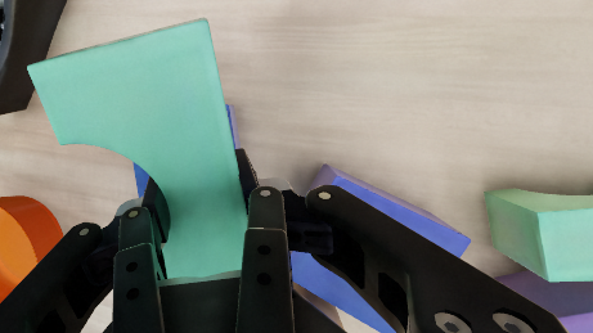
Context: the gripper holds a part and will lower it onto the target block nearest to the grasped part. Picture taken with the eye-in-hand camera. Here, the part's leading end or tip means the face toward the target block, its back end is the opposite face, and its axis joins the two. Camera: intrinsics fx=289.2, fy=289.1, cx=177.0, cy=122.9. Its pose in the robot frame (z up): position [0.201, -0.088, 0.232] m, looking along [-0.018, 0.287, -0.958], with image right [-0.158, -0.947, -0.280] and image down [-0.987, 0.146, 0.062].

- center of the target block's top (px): [182, 165]
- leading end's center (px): [171, 165]
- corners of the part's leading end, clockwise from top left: [64, 53], [207, 15], [255, 254], [146, 268]
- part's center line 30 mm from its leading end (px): [165, 196]
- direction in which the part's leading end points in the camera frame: [0.07, -0.36, 0.93]
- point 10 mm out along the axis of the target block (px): [179, 168]
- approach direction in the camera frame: [0.28, -0.06, 0.96]

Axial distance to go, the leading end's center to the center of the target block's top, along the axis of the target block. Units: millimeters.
Can't tell exactly at this size: about 22 to 43 mm. A closer look would help.
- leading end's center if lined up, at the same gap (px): [168, 176]
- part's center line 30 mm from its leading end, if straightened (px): [152, 178]
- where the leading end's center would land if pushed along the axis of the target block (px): [185, 156]

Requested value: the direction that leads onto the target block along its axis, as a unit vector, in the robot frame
[0.00, 0.00, -1.00]

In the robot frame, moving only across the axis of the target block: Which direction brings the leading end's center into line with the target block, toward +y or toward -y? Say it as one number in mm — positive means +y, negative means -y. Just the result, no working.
3

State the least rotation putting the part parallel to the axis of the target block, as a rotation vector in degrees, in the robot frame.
[-8, 19, 0]

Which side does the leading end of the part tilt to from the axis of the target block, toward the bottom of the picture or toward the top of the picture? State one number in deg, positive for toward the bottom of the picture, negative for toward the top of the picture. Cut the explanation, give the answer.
-18

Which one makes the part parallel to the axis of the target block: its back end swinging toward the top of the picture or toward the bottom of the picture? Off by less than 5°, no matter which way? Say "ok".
up

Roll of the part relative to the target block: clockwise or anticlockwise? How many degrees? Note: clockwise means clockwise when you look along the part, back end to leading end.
anticlockwise, 1°

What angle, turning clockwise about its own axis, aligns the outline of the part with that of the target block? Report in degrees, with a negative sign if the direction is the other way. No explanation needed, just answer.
1

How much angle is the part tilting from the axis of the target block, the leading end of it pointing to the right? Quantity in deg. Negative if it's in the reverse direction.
-11

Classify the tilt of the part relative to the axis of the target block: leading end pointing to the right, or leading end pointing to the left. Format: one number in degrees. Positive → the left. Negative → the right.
11

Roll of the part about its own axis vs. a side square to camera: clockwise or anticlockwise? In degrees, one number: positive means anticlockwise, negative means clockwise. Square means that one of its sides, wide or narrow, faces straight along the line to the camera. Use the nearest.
24

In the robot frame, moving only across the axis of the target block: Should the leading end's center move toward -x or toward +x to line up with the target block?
-x

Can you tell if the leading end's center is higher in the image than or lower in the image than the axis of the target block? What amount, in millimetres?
higher, 7 mm

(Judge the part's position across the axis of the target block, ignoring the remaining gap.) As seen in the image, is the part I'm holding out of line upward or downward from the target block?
upward

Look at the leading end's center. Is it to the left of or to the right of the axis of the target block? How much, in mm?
right, 2 mm

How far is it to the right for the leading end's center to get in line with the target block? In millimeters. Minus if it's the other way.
-2
